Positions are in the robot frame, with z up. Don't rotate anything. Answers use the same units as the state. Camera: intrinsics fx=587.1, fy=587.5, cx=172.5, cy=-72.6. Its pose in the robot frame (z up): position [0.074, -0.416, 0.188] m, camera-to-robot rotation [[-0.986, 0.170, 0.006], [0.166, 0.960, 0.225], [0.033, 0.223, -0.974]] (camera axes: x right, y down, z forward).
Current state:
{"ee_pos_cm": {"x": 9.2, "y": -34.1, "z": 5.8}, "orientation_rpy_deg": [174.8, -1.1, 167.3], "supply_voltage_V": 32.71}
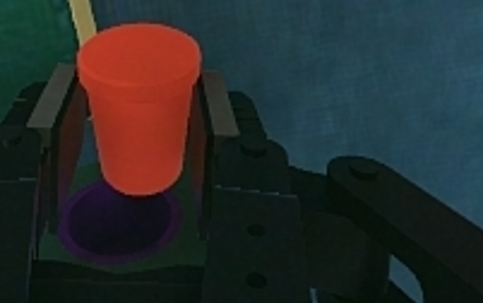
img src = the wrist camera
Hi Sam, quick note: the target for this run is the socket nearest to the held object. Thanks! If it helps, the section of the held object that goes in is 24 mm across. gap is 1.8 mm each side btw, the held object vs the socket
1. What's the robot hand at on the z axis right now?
5.8
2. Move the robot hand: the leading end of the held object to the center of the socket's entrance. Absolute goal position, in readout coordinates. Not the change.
{"x": 10.1, "y": -32.7, "z": 5.6}
